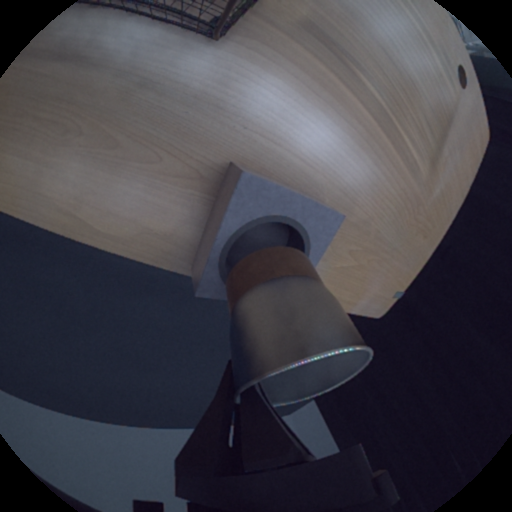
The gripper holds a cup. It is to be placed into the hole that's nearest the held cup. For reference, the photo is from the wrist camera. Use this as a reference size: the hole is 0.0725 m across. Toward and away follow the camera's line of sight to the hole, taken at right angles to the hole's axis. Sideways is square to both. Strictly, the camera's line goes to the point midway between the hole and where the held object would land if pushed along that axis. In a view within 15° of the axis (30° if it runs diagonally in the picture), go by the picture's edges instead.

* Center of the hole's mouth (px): (267, 260)
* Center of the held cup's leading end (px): (270, 283)
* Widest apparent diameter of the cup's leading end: 90 px
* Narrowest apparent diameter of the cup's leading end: 62 px
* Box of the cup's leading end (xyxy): [225, 245, 313, 311]
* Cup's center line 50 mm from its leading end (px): (290, 338)
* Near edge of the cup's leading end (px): (252, 252)
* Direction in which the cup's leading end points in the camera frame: [-0.19, -0.60, 0.78]
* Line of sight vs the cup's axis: 47°
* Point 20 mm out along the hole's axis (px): (276, 275)
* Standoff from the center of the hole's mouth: 24.6 mm
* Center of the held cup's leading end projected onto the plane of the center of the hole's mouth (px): (260, 264)
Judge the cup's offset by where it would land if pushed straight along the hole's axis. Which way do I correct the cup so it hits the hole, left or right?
right
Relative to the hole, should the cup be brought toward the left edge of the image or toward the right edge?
It should be brought toward the right edge.
